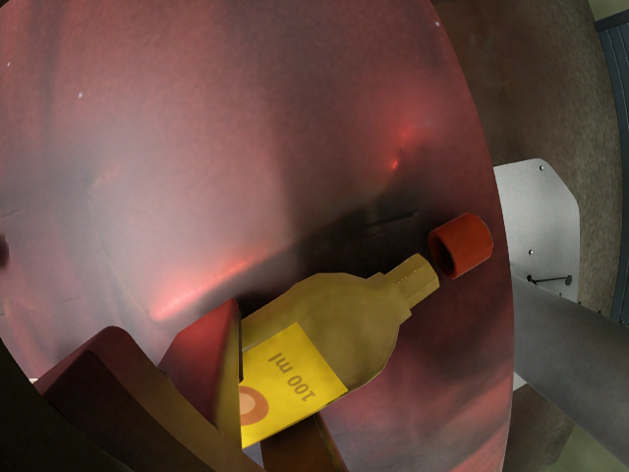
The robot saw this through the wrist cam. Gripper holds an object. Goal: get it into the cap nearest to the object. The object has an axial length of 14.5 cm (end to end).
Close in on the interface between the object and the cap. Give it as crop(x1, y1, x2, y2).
crop(260, 170, 510, 420)
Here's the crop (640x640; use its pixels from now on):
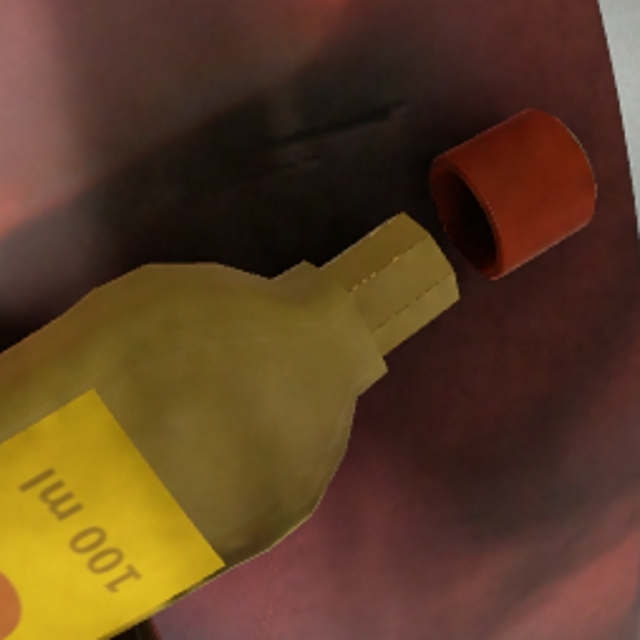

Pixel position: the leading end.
[425, 257]

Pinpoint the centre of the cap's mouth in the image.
[463, 220]

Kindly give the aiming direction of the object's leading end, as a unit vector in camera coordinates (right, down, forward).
[0.84, -0.54, 0.08]

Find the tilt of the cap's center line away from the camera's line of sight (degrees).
68°

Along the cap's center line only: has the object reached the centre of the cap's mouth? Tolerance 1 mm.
no

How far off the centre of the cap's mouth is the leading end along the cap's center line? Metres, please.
0.009 m

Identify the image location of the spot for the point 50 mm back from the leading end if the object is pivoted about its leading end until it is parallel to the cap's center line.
[107, 414]

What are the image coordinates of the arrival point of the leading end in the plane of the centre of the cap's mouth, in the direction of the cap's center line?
[474, 230]

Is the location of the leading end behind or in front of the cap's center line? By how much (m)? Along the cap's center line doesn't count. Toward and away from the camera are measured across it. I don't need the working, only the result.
in front, 0.002 m

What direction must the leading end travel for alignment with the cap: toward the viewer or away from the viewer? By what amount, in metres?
away, 0.002 m

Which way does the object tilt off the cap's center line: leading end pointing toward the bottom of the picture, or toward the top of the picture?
up

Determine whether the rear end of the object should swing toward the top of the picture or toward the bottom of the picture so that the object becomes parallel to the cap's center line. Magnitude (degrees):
up, 8°

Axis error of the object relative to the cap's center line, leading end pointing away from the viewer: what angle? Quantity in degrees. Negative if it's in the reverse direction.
1
